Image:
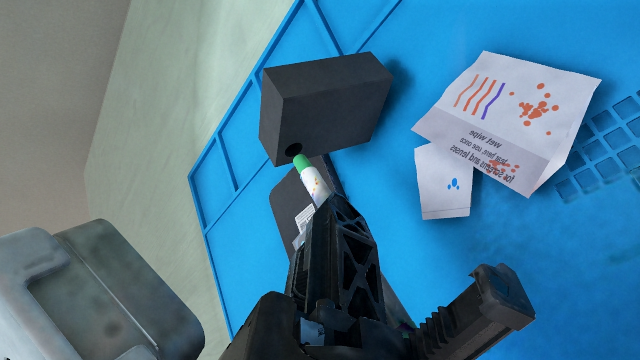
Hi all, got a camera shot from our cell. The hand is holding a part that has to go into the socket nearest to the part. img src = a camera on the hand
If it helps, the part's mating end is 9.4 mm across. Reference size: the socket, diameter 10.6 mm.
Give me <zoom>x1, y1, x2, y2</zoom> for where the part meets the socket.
<zoom>250, 110, 360, 220</zoom>
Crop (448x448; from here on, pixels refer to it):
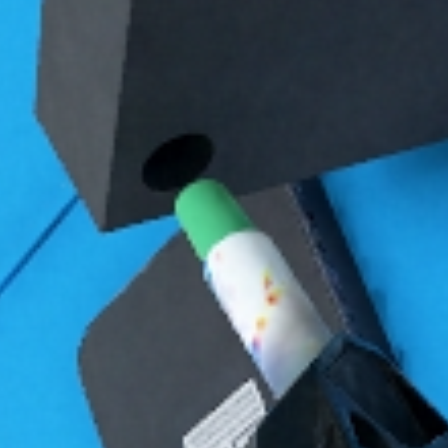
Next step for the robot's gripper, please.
Tilt the part's tail end 8° further from the camera, pivoting on its leading end. Move the part 3.6 mm further from the camera. Then guide it straight in.
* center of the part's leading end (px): [198, 198]
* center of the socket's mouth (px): [178, 162]
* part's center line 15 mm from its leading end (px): [246, 275]
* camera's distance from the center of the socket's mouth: 21.5 cm
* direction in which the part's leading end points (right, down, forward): [-0.42, -0.67, 0.61]
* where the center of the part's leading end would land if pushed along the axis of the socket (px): [169, 149]
